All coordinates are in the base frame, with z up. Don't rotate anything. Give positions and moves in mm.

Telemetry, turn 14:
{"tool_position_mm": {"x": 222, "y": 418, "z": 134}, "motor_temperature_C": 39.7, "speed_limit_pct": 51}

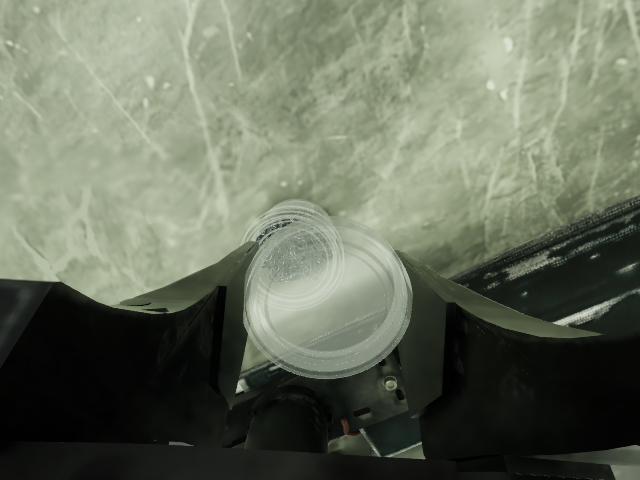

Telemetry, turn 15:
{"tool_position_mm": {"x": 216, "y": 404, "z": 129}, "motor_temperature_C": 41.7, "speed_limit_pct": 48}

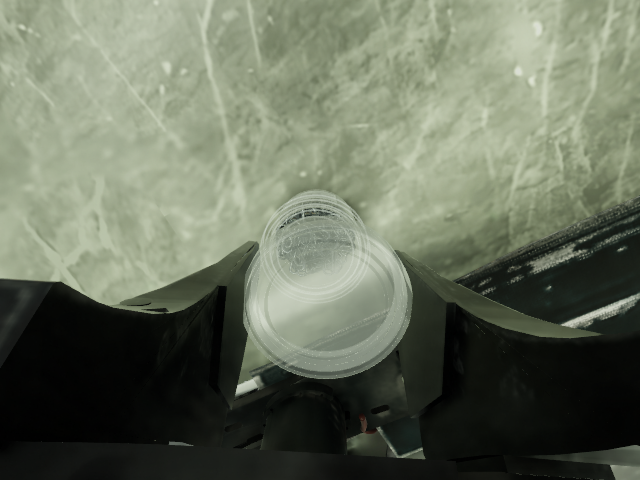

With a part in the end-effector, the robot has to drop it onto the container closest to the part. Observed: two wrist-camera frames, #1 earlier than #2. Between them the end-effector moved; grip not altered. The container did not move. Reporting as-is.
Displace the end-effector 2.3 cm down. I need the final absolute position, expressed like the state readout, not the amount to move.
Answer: {"x": 216, "y": 404, "z": 106}

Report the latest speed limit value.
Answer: 48%
